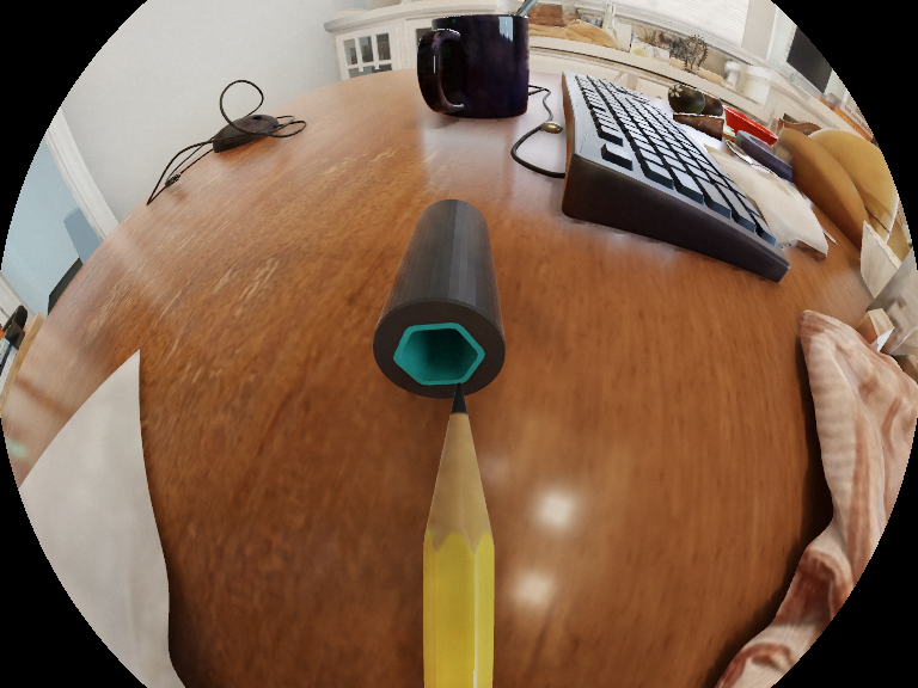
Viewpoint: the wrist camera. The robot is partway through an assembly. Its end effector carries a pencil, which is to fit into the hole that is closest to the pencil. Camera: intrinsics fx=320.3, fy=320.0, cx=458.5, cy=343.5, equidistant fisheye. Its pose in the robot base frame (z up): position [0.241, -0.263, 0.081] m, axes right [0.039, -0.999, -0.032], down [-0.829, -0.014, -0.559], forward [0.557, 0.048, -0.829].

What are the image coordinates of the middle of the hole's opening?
(438, 356)
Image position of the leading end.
(459, 382)
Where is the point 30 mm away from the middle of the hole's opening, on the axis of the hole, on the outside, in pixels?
(416, 618)
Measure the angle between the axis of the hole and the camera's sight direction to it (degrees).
44.1
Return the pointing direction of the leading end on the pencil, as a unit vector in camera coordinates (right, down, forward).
[0.00, -0.88, 0.48]
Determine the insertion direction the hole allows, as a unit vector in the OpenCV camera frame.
[0.02, -0.66, 0.75]
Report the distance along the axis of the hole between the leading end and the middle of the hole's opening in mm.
2.9 mm
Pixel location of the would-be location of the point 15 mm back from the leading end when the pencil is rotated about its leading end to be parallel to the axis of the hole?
(455, 496)
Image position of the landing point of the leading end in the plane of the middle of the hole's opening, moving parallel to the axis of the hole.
(459, 365)
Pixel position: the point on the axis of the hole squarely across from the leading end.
(436, 373)
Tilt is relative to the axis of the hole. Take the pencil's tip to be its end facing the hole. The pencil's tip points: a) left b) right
a
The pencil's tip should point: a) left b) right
b
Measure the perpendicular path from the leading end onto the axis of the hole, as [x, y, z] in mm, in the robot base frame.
[0.3, 2.7, 1.6]
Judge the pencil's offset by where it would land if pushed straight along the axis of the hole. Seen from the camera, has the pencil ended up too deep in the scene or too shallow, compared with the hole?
Too deep
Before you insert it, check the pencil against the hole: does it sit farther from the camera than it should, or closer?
Farther
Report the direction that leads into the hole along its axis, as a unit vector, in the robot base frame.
[0.97, 0.02, -0.25]
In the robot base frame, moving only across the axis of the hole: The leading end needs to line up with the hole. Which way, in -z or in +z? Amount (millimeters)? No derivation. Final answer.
1.6 mm +z
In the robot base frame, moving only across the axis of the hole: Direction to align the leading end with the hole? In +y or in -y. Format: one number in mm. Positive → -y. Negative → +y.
-2.7
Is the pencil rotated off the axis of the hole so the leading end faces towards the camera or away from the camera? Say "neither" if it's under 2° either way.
Towards
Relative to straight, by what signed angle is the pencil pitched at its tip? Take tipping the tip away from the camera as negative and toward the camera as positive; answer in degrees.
+19.8°
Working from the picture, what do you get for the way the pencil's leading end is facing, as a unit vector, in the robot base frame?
[1.00, 0.03, 0.09]
